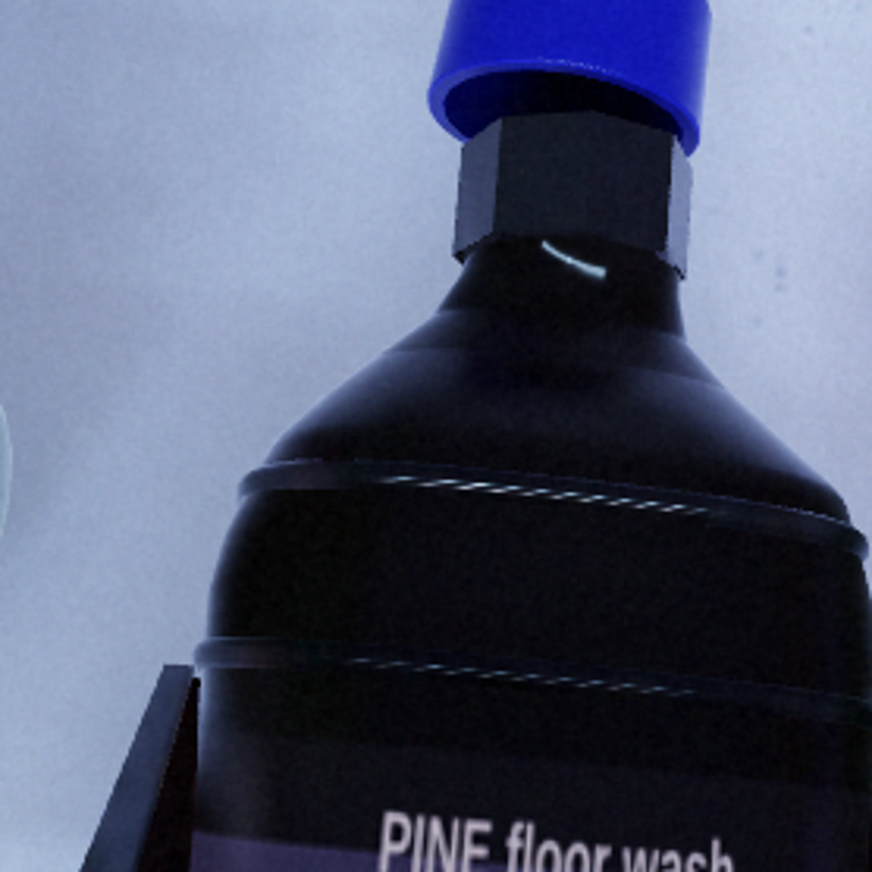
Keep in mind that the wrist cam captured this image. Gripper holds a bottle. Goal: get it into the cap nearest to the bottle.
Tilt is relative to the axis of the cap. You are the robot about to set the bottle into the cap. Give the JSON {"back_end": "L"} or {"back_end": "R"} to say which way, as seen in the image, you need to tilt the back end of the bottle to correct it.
{"back_end": "L"}

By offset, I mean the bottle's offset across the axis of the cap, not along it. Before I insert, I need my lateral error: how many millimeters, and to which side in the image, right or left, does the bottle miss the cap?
2.4 mm, right
